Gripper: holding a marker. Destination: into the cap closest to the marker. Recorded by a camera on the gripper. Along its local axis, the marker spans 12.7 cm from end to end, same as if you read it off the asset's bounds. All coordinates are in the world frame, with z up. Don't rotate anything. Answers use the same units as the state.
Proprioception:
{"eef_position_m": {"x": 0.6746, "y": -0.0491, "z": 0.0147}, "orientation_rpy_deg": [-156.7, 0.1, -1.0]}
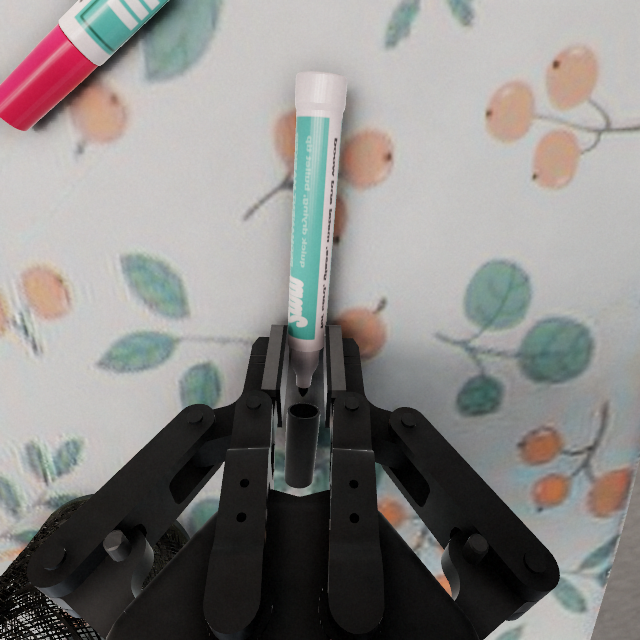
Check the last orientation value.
[-156.7, 0.1, -1.0]
